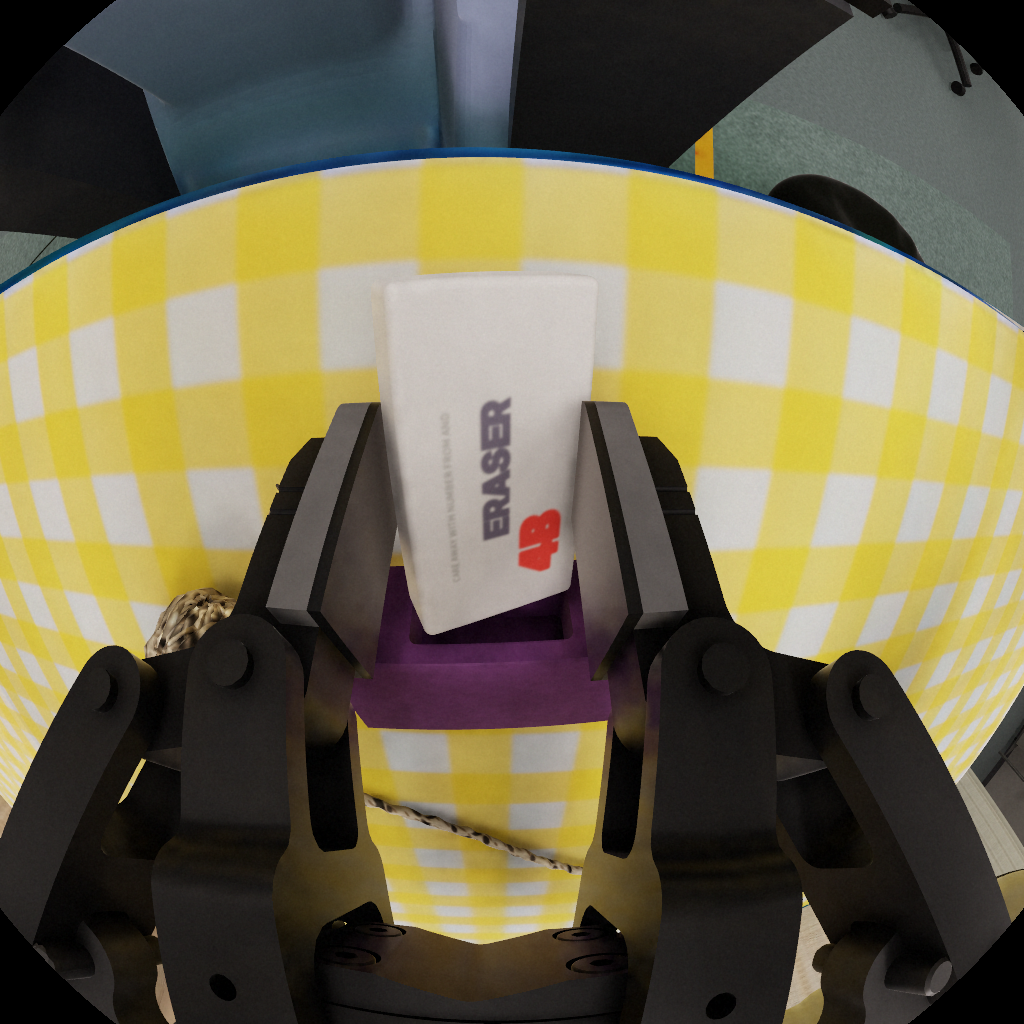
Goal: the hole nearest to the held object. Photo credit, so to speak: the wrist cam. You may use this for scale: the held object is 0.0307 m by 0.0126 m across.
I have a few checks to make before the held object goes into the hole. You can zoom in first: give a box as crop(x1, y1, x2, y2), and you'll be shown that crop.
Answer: crop(220, 190, 840, 810)
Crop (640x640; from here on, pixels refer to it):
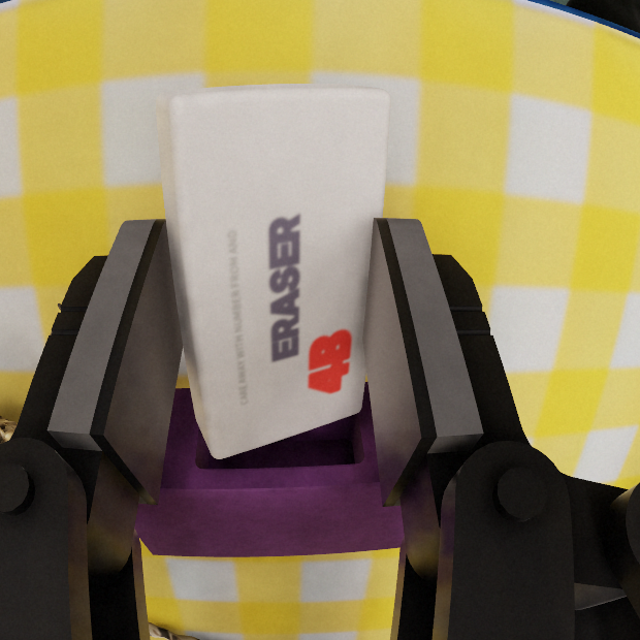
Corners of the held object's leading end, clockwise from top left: (194, 419), (333, 378), (364, 414), (214, 465)
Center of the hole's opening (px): (279, 436)
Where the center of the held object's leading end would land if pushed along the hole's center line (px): (280, 427)
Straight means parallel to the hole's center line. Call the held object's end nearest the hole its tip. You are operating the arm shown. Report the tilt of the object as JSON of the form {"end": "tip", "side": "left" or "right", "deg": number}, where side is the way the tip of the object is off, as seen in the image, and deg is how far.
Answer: {"end": "tip", "side": "left", "deg": 2}
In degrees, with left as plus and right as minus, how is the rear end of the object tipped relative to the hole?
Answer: -2°
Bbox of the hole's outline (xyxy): [194, 405, 365, 469]
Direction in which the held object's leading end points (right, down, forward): [-0.01, 0.83, 0.55]
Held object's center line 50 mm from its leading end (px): (275, 150)
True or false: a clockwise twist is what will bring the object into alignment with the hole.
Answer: True
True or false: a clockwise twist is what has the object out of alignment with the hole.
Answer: False
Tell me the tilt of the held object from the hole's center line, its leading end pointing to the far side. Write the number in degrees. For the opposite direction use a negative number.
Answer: -9
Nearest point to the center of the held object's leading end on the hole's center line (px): (278, 427)
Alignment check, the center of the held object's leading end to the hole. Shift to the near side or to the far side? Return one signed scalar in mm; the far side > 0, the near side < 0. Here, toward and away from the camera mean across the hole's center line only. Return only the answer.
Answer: -2.3
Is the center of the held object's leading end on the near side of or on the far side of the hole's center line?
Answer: Far side
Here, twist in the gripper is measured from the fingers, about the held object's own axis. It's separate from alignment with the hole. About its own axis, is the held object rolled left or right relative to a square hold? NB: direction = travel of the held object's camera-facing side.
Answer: Right
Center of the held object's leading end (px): (279, 418)
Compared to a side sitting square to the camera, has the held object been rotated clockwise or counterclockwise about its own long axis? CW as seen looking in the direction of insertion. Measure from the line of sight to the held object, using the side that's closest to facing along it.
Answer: Counterclockwise
